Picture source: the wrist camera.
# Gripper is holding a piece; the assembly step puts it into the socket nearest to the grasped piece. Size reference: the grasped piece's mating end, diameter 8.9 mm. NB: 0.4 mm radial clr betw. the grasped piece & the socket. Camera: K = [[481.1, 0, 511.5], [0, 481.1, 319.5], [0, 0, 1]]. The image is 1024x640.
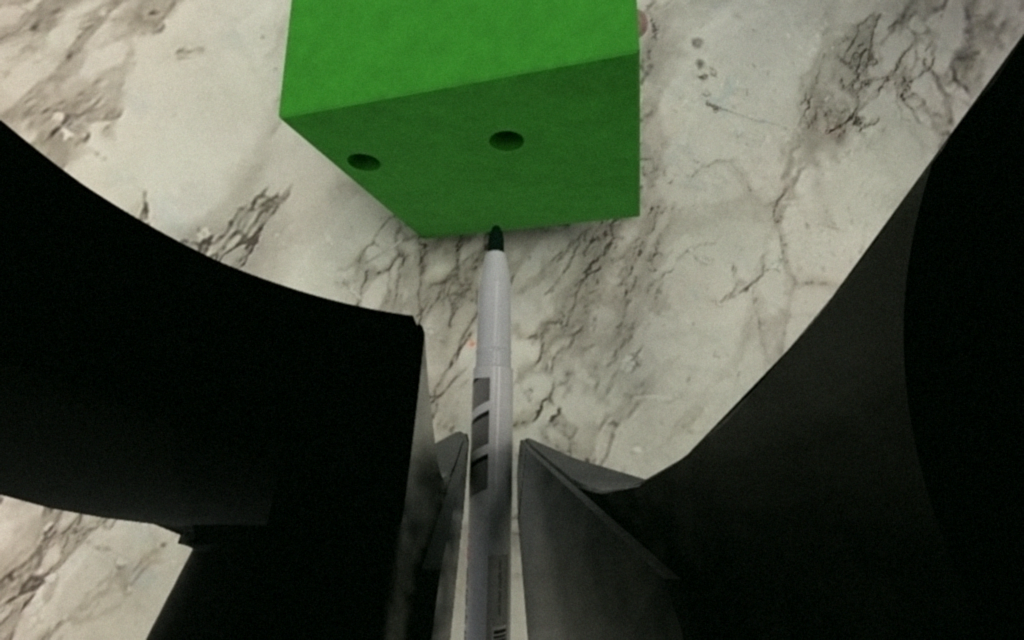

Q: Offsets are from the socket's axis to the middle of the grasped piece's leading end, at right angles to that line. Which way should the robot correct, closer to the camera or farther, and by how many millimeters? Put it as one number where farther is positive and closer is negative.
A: -4.1 mm
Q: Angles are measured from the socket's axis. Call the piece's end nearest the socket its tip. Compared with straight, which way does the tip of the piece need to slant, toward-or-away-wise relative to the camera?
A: Toward the camera
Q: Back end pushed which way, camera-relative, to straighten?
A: Away from the camera.
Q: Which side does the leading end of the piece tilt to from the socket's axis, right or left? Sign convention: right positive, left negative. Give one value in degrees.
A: 1
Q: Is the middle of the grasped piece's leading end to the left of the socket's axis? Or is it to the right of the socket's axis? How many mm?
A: 2.7 mm left
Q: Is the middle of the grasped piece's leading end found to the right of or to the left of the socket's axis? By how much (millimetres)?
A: 2.7 mm left
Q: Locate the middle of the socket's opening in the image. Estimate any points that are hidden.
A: (506, 141)
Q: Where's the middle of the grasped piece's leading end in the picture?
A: (496, 225)
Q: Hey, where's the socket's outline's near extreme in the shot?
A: (506, 130)
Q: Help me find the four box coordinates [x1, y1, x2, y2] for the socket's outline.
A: [489, 130, 524, 150]
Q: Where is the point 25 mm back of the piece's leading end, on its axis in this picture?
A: (494, 311)
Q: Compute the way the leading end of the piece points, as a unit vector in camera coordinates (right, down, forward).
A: [0.01, -0.96, 0.27]
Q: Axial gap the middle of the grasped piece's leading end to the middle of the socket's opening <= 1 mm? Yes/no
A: No
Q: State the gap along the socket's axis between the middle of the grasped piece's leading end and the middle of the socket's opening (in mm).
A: 23.1
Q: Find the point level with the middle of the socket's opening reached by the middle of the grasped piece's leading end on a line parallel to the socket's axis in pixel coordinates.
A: (496, 149)
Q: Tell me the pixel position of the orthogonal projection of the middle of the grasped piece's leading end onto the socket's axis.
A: (506, 218)
